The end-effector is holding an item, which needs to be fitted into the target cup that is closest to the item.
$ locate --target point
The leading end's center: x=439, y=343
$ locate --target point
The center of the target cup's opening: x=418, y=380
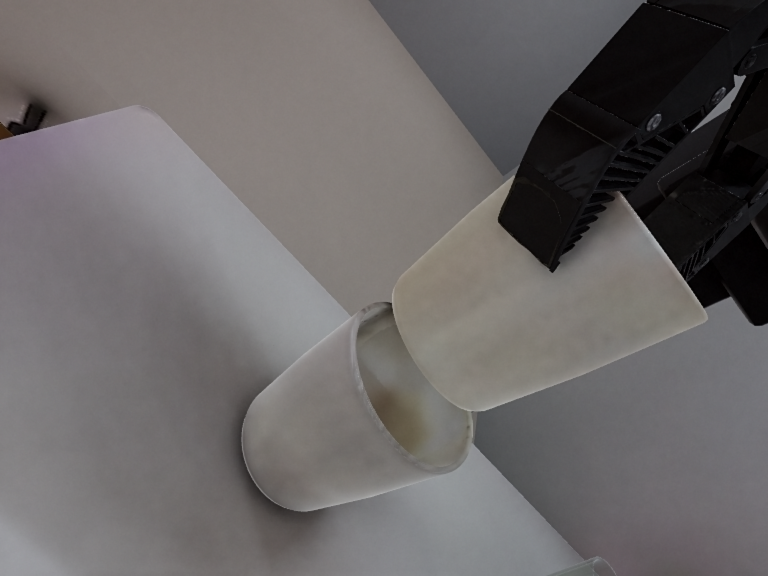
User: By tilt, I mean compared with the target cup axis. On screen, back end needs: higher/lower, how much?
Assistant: Lower, 2.2°

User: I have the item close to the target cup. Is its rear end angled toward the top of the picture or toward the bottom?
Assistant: Top

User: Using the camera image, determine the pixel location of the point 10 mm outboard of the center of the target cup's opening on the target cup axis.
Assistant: x=435, y=370

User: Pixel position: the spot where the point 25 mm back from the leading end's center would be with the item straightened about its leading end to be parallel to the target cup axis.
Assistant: x=486, y=316

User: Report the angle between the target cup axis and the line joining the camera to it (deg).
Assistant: 58.6°

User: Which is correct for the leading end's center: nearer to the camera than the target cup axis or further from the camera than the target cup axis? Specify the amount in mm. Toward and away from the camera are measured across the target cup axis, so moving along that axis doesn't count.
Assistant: further, 2.4 mm

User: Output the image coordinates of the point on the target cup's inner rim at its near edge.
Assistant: x=373, y=406

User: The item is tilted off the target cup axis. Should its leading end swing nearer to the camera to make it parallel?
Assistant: no

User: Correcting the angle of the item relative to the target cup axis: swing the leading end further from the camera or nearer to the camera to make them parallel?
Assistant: further

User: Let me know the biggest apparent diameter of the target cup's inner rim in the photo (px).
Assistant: 174 px

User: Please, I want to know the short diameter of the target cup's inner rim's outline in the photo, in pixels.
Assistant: 91 px

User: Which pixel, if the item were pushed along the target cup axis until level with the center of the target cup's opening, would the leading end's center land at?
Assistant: x=410, y=359

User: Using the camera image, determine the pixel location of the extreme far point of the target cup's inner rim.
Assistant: x=451, y=360

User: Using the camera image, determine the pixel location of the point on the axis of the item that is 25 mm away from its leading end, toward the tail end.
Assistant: x=485, y=314

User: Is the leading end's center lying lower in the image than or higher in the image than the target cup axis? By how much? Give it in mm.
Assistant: higher, 9.7 mm

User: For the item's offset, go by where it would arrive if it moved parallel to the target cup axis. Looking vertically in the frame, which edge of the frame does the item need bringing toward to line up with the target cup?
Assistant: The bottom edge

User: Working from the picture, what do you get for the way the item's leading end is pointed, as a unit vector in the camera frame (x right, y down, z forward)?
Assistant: [-0.73, 0.53, 0.43]
